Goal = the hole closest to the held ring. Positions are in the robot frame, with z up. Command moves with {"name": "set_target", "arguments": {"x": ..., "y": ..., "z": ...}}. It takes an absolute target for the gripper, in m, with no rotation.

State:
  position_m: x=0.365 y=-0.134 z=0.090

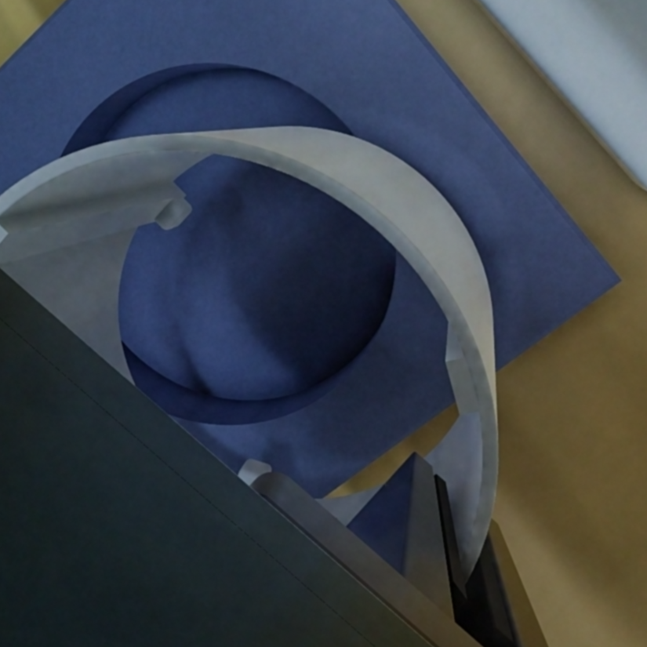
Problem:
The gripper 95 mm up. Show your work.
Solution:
Now at x=0.365 y=-0.134 z=0.090
Move by x=0.000 y=0.000 z=0.095
x: 0.365 + 0.000 = 0.365
y: -0.134 + 0.000 = -0.134
z: 0.090 + 0.095 = 0.185
So: {"name": "set_target", "arguments": {"x": 0.365, "y": -0.134, "z": 0.185}}
